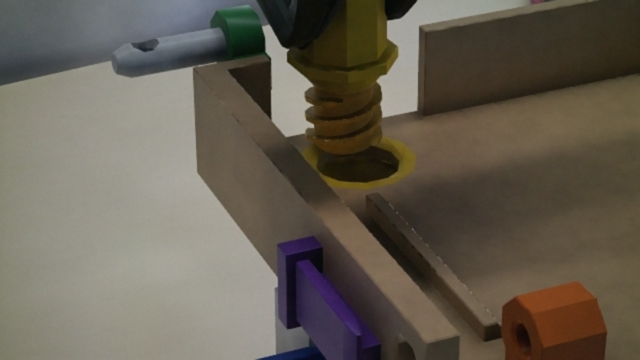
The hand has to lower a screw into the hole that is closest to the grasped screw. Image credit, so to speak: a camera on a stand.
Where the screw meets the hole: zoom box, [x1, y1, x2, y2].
[220, 0, 490, 270]
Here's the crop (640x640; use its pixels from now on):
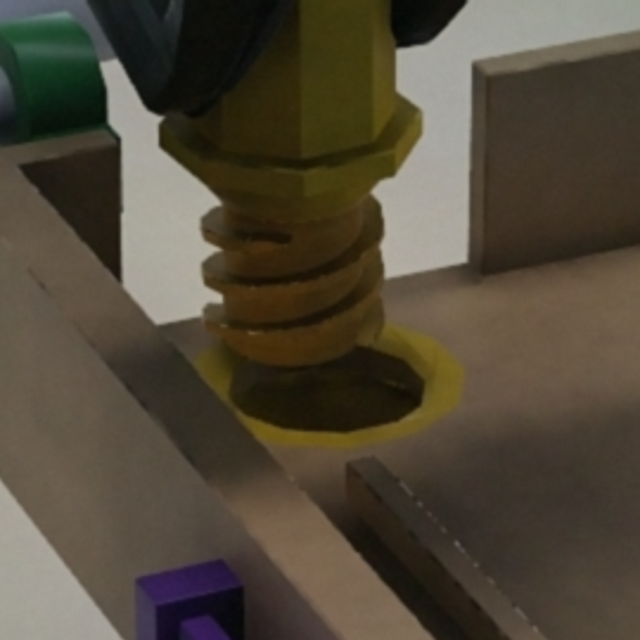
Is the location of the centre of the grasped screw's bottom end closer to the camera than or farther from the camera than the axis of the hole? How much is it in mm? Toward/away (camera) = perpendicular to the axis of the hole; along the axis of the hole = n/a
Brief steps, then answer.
Bottom at (293, 334), hole at (326, 380)
Gap along the axis ≈ 2.3 mm
Pushed straight in, it lands at (293, 354)
Its miss has a component of 25.6 px farther from the camera
Scale that way ≈ 4.74 px/mm
Offset = 25.6 / 4.74 = 5.4 mm
Answer: 5.4 mm farther
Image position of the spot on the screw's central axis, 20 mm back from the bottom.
(291, 154)
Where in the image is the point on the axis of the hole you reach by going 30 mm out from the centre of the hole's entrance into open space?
(327, 105)
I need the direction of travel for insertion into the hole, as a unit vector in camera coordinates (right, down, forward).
[0.01, 0.87, 0.49]
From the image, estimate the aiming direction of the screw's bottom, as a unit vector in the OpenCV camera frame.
[0.02, 0.88, 0.48]
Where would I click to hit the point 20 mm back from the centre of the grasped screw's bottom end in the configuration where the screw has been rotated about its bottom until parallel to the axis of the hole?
(293, 154)
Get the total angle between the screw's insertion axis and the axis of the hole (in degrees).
1
